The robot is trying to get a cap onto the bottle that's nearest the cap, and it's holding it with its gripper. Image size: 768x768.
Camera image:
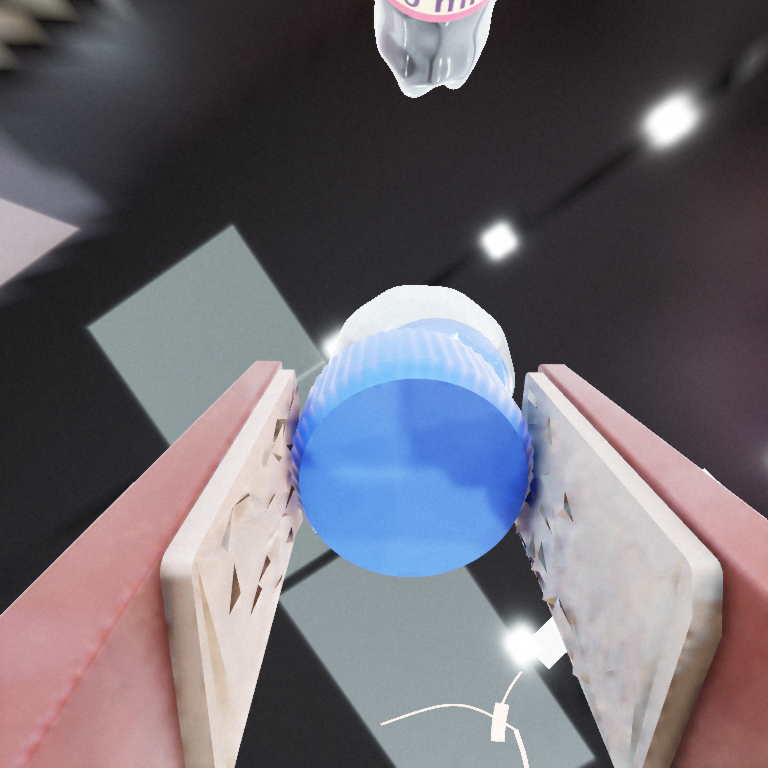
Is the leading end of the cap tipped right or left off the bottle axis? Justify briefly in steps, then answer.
Leading end at [406, 427]
10 mm back along its center line: [410, 460]
If it were straight, that would be at [408, 439]
The difference has a component of 2.4 px right
At about 7.76 px/mm, that's 2.4 / 7.76 = 0.3 mm
Its back end leans asin(0.3 / 10) = 2° that way, so its leading end points left
So: left
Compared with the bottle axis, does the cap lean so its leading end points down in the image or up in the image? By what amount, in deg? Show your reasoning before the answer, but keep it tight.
Leading end at [406, 427]
10 mm back along its center line: [410, 460]
If it were straight, that would be at [408, 439]
The difference has a component of 22.0 px down in the image
At about 7.67 px/mm, that's 22.0 / 7.67 = 2.9 mm
Its back end leans asin(2.9 / 10) = 17° that way, so its leading end points up in the image
So: 17° up
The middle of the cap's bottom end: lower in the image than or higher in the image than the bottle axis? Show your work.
Leading end at [406, 427], bottle at [442, 400]
Gap along the axis ≈ 16.7 mm
Pushed straight on, it lands at [404, 413]
Its miss has a component of 12.8 px down in the image
Scale that way ≈ 5.48 px/mm
Offset = 12.8 / 5.48 = 2.3 mm
So: lower
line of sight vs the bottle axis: 8°
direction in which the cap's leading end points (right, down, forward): [-0.01, -0.35, 0.94]
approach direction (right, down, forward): [0.02, -0.07, 1.00]
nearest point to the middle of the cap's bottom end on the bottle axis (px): [452, 411]
